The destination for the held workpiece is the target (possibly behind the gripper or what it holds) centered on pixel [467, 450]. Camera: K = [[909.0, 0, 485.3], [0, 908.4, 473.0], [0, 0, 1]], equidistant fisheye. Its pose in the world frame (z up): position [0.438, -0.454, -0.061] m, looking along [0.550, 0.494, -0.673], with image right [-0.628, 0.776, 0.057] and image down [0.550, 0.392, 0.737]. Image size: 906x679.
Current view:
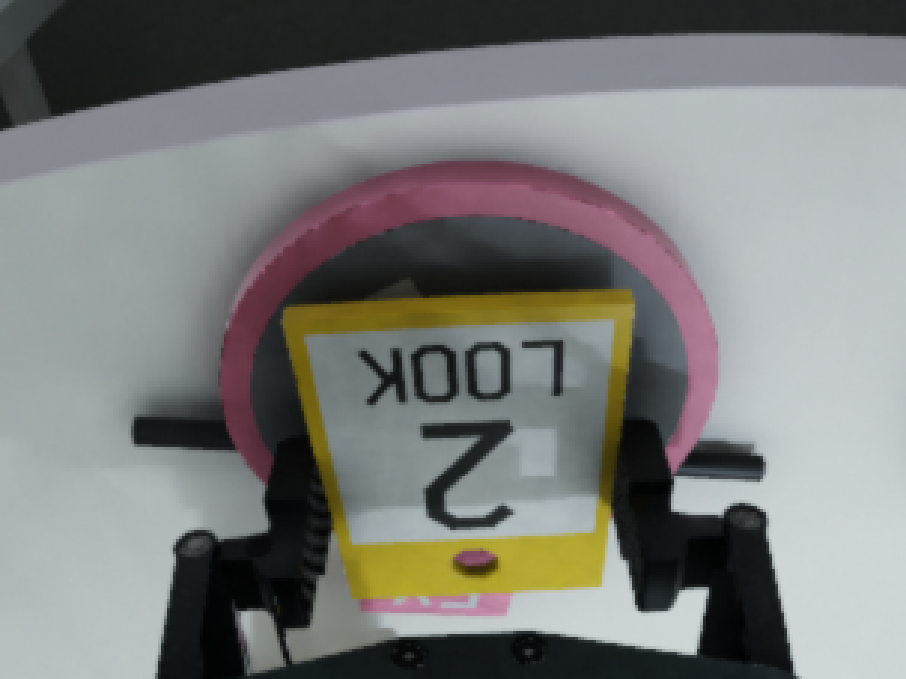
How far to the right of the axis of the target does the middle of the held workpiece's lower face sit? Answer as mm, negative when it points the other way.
0

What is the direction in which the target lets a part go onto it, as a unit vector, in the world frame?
[0.00, 0.00, -1.00]

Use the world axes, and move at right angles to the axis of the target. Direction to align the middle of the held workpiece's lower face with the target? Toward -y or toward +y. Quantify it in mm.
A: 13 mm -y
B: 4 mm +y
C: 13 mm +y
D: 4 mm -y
B

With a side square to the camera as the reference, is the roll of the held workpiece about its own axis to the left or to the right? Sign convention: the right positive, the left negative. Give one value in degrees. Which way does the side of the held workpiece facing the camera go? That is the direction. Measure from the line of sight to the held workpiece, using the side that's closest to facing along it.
-1.2

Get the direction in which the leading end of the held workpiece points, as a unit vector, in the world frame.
[-0.03, 0.00, -1.00]

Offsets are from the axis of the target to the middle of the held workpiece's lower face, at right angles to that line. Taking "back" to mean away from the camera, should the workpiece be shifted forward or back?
back

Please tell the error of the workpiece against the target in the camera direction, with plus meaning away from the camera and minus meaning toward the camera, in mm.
-6 mm

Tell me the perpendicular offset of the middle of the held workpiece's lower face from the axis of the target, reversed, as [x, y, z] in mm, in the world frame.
[4.5, 4.0, 0.0]

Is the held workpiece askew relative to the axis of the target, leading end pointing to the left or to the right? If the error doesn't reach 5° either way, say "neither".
neither

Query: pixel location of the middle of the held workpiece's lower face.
(468, 460)

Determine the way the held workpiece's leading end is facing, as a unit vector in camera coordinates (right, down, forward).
[-0.04, -0.75, 0.66]

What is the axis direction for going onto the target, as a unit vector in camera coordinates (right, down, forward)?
[-0.06, -0.74, 0.67]

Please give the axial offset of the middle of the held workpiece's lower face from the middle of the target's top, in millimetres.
8 mm

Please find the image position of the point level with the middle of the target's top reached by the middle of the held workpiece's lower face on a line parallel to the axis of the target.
(466, 428)

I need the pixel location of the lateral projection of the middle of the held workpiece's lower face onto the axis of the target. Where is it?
(469, 482)
